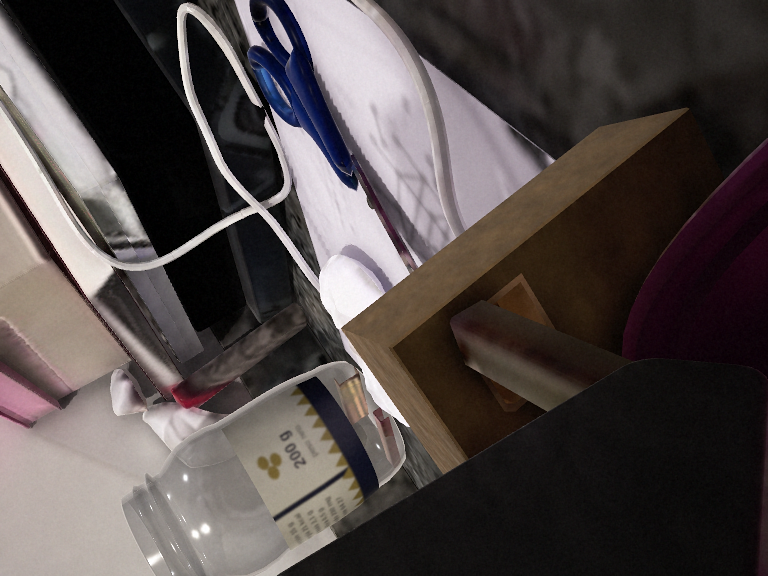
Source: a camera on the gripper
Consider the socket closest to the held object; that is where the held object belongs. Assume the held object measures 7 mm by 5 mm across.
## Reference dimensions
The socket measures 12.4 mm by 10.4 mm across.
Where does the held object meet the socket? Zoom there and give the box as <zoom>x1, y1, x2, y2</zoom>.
<zoom>340, 130, 720, 510</zoom>
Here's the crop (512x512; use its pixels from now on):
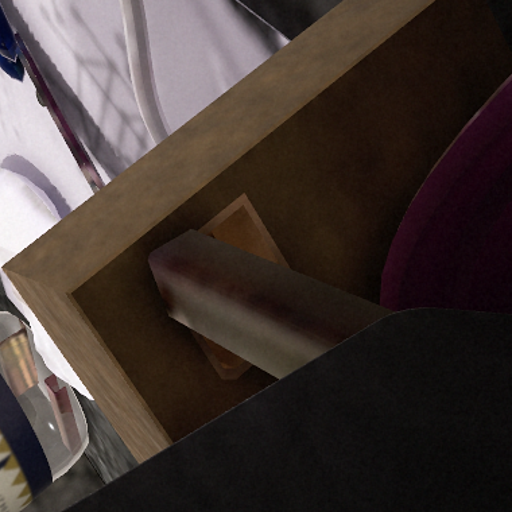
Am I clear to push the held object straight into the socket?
No. Tilt the held object's tail end 6.5° toward the top of the picture and 6.3° nearer to the camera, pivoting on its leading end. Roll it 9.0° anticlockwise, as seen from its tail end. Move the held object 6.7 mm further from the camera. Then push it straight in.
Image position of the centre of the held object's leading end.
(180, 274)
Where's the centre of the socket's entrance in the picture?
(235, 290)
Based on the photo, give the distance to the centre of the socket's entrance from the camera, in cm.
9.5 cm
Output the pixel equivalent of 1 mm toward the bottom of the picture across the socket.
10.6
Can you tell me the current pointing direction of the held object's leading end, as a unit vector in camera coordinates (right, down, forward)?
[-0.41, -0.20, 0.89]
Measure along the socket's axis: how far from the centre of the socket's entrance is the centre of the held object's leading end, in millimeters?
1.3 mm
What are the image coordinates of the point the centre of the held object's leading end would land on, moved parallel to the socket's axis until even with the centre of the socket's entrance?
(174, 273)
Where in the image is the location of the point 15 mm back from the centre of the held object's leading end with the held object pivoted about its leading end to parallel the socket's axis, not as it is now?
(272, 299)
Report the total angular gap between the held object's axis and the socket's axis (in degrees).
9.0°
